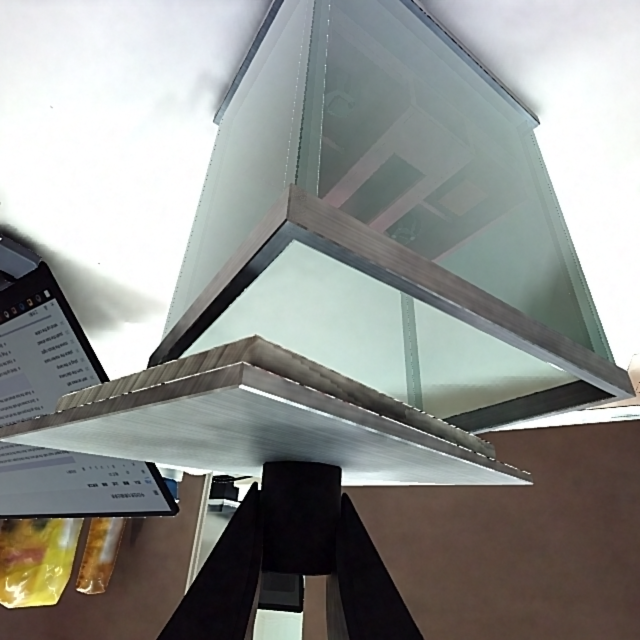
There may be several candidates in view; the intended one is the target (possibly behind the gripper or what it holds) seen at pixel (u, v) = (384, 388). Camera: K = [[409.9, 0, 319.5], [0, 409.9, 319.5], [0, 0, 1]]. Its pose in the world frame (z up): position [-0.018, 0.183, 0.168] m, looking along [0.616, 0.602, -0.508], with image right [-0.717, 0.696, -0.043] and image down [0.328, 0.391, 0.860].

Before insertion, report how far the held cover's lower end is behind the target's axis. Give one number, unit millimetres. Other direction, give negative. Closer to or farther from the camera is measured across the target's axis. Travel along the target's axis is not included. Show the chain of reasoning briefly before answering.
Leading end at [304, 422], target at [384, 388]
Gap along the axis ≈ 11.3 mm
Pushed straight in, it lands at [307, 383]
Its miss has a component of 3.1 px toward the viewer
Scale that way ≈ 1.28 px/mm
Offset = 3.1 / 1.28 = 2.4 mm
Answer: -2.4
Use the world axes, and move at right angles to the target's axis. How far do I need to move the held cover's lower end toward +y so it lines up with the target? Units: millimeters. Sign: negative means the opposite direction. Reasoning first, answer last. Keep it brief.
Move to the right ≈ 22.3 mm, along [-0.75, 0.66, 0.00]
Move away from the viewer ≈ 2.4 mm, along [0.66, 0.75, 0.00]
y: 22.3 × 0.66 + 2.4 × 0.75 = 16.5 mm
Answer: 16.5
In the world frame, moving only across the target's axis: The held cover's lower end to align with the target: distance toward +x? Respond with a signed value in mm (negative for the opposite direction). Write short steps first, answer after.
Move to the right ≈ 22.3 mm, along [-0.75, 0.66, 0.00]
Move away from the viewer ≈ 2.4 mm, along [0.66, 0.75, 0.00]
x: 22.3 × -0.75 + 2.4 × 0.66 = -15.1 mm
Answer: -15.1
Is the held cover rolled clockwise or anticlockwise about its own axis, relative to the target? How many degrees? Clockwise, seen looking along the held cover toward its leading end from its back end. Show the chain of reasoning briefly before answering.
Across its leading end, its midline runs from [224, 432] to [420, 408]
Matched to the target, that would run from [249, 437] to [393, 398]
So it's rolled about 16° clockwise
Answer: 16° clockwise
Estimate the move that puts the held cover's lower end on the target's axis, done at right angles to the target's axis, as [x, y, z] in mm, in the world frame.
[-15.2, 16.6, 0.0]
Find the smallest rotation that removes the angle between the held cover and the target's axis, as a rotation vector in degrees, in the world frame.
[3, -4, 0]
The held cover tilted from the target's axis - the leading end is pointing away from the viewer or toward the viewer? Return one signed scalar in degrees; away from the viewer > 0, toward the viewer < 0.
-5
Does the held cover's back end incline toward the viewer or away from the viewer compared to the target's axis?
Away
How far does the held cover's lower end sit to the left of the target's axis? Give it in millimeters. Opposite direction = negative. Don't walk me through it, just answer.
22.3
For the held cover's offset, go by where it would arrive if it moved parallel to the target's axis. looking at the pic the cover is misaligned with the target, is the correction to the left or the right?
to the right
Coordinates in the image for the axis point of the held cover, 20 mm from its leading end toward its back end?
[299, 501]
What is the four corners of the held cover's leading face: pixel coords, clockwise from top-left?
[58, 395], [255, 330], [495, 443], [321, 454]
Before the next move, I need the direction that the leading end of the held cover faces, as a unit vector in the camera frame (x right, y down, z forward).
[0.05, -0.90, 0.43]
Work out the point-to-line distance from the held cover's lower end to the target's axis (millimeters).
22.5
